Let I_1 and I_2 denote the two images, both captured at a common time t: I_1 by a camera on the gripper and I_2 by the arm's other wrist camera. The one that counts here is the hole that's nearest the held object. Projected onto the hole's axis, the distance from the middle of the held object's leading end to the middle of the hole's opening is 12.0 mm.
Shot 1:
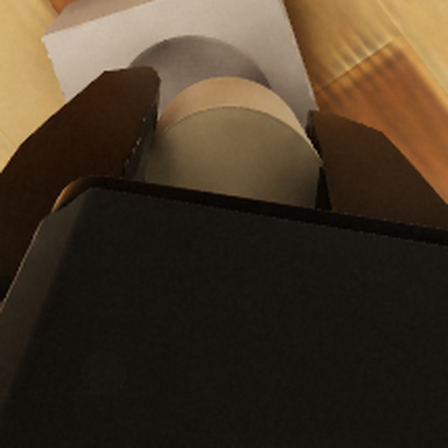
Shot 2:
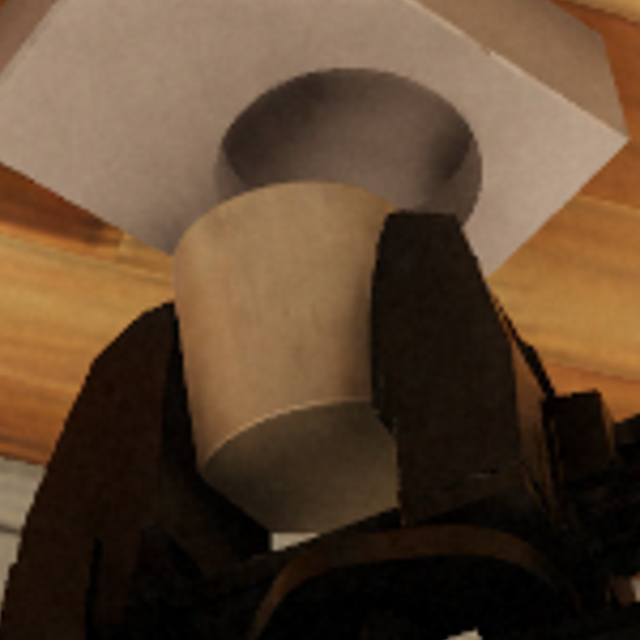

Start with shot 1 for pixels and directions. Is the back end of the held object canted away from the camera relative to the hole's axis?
no
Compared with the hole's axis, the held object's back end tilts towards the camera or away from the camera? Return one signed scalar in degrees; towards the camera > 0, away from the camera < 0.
15.1
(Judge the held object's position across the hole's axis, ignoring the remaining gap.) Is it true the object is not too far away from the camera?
No
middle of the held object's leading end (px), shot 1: (228, 155)
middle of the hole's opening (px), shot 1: (194, 112)
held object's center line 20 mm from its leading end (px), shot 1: (230, 189)
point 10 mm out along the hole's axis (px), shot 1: (191, 137)
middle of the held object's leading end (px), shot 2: (292, 256)
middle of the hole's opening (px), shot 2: (348, 179)
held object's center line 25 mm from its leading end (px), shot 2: (324, 439)
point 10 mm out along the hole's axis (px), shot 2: (350, 231)
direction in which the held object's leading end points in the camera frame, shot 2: [-0.17, -0.70, 0.69]
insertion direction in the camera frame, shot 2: [-0.04, -0.53, 0.85]
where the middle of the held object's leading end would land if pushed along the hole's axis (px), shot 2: (292, 192)
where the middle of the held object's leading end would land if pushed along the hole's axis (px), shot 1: (228, 124)
